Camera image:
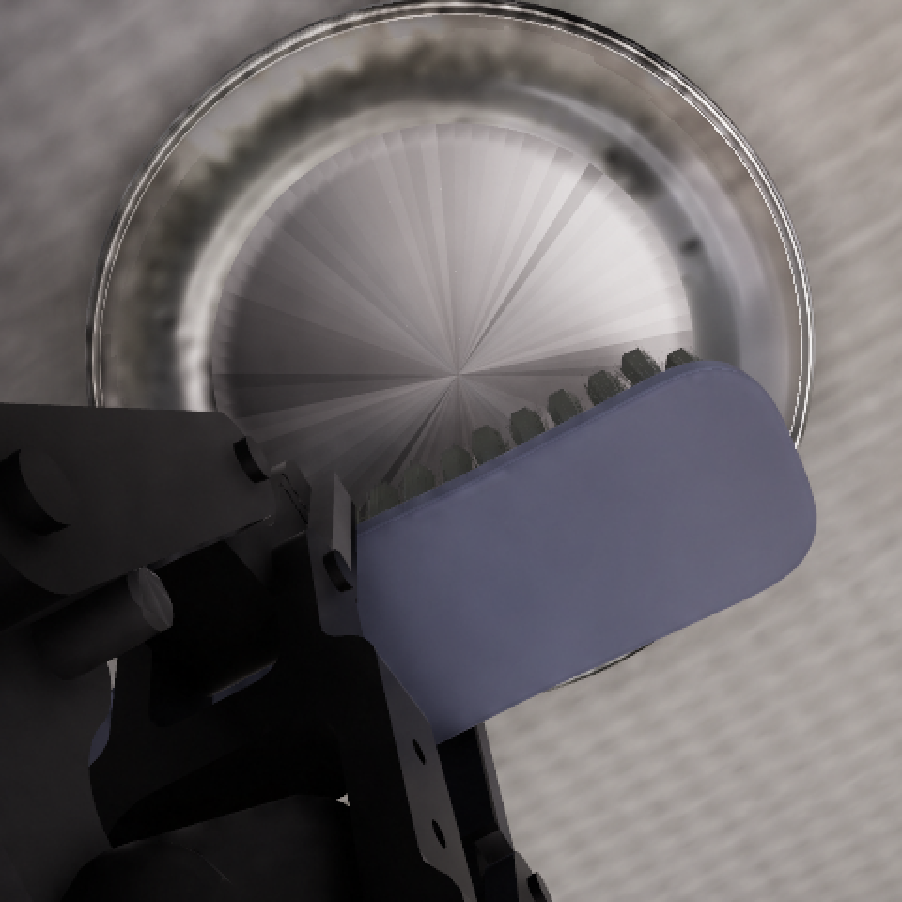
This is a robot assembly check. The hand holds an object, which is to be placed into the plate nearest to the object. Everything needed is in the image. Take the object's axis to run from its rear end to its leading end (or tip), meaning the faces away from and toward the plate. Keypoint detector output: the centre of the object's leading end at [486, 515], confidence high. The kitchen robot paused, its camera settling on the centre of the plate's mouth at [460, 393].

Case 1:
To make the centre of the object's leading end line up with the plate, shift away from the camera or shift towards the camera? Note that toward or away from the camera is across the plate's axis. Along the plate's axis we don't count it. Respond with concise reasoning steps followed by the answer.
Leading end at [486, 515], plate at [460, 393]
Gap along the axis ≈ 14.2 mm
Pushed straight in, it lands at [480, 486]
Its miss has a component of 95.2 px away from the camera
Scale that way ≈ 4.97 px/mm
Offset = 95.2 / 4.97 = 19.2 mm
So: Towards

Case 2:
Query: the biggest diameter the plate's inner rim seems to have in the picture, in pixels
701 px

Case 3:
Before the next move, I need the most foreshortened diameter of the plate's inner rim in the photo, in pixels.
672 px

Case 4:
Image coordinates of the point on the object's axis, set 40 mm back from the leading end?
[511, 626]

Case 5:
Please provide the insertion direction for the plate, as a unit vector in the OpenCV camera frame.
[-0.09, -0.33, 0.94]

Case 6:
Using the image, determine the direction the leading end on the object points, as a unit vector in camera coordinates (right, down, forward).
[-0.09, -0.33, 0.94]

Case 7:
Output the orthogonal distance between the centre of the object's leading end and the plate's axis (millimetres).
19.2 mm
